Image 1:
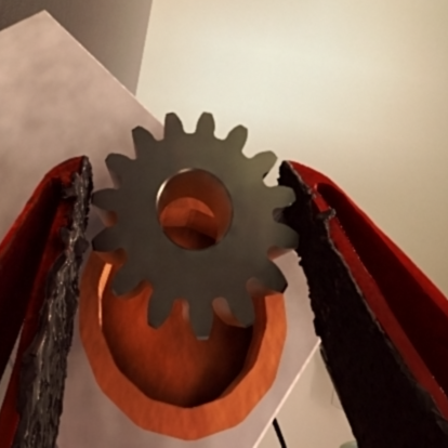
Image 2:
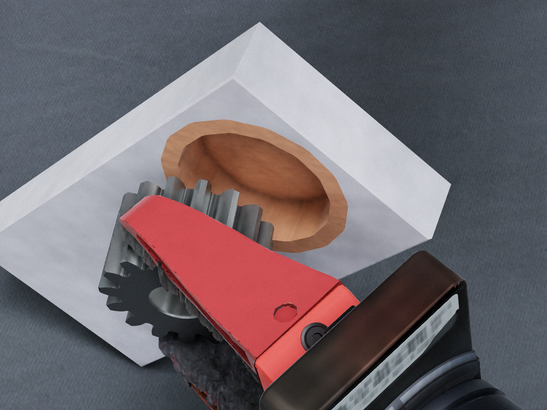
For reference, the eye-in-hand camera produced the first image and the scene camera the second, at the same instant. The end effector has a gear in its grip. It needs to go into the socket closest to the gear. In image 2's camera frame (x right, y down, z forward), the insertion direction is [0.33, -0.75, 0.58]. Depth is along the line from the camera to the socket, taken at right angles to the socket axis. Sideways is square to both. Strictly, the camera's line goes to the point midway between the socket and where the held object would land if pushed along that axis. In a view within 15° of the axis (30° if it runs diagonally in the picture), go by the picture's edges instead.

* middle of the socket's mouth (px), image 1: (183, 292)
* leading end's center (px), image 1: (187, 228)
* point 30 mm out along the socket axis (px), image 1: (199, 258)
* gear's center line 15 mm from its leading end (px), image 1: (191, 217)
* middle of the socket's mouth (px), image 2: (253, 189)
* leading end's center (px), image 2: (197, 223)
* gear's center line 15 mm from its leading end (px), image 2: (186, 269)
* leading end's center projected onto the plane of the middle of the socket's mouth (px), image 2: (216, 182)
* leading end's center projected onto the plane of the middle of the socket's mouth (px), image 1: (181, 247)
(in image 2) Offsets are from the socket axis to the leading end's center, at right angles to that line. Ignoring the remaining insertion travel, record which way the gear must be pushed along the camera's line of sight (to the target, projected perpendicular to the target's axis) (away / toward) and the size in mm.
Toward, 4.5 mm
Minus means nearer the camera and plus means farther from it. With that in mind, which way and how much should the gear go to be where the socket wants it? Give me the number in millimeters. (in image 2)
-4.5 mm
